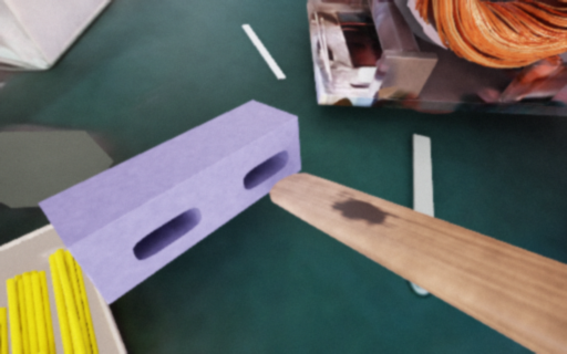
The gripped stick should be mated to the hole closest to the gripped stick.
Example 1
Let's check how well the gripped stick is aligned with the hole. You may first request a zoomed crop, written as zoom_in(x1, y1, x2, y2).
zoom_in(140, 80, 400, 340)
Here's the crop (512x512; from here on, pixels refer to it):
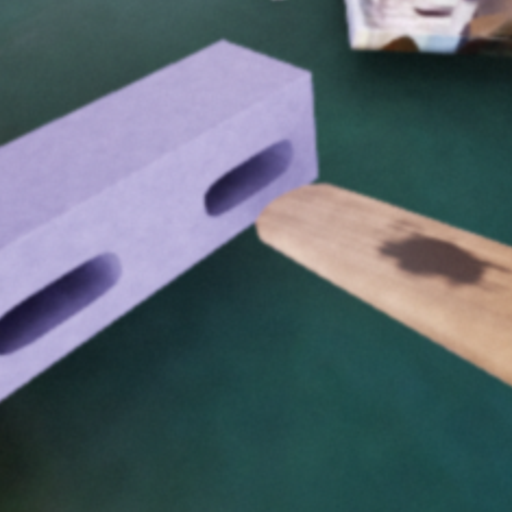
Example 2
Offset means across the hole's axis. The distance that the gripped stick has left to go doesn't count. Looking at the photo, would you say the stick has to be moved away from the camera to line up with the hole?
No
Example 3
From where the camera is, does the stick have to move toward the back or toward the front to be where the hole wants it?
front
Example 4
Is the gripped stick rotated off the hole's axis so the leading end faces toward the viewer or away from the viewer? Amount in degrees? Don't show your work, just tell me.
away, 4°
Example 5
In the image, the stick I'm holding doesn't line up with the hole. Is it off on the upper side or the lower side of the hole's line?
lower
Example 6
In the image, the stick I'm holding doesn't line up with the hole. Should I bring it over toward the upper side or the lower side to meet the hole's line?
upper
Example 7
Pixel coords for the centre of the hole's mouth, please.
[251, 177]
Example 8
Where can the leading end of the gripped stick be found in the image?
[276, 202]
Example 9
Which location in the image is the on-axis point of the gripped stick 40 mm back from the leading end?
[426, 270]
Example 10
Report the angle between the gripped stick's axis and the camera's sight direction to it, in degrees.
49°
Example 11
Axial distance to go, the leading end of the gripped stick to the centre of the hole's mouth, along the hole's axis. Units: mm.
6.9 mm
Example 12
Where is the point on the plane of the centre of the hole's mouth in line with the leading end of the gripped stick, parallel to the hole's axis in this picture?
[255, 190]
